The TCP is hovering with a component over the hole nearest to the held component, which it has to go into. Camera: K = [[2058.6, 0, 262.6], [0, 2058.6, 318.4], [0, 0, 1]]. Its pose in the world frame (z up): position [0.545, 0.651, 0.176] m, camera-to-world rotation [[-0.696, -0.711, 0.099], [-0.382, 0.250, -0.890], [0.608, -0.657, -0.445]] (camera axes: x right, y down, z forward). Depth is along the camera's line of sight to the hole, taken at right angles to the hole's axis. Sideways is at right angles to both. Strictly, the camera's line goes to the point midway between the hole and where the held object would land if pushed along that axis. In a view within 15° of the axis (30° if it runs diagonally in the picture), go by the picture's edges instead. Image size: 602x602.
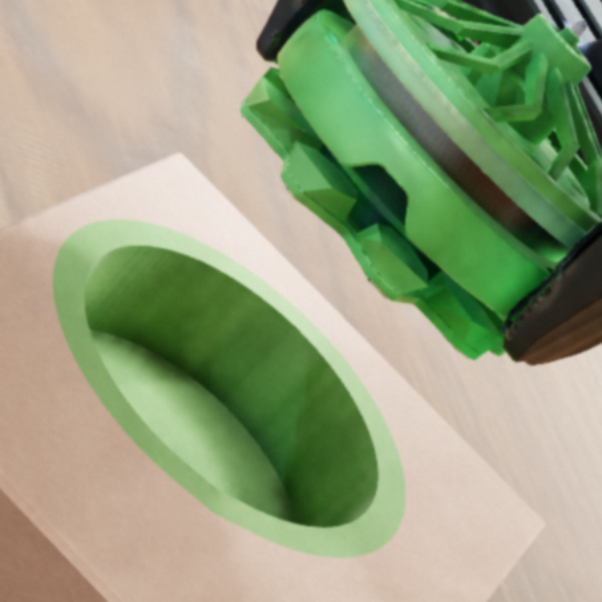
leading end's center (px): (370, 226)
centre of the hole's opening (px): (235, 381)
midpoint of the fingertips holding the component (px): (392, 204)
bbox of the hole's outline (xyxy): [84, 245, 377, 526]
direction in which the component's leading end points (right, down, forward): [-0.70, 0.66, 0.27]
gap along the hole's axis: 33.0 mm
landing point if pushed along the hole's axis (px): (221, 386)
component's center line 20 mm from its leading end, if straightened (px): (468, 120)

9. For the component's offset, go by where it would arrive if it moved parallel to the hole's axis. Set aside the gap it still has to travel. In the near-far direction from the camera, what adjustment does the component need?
Move it farther from the camera.

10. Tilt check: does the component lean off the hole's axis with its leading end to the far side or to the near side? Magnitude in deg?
near side, 11°

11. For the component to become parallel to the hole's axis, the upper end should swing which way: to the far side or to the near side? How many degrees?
near side, 11°

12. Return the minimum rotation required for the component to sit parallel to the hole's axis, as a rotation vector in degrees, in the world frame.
[-11, 2, 0]

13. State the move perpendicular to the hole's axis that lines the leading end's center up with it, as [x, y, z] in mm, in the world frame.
[-0.7, -3.9, 0.0]

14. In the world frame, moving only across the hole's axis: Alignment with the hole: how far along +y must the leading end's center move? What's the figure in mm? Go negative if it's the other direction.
-3.9

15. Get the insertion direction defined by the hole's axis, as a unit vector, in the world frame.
[0.00, 0.00, -1.00]
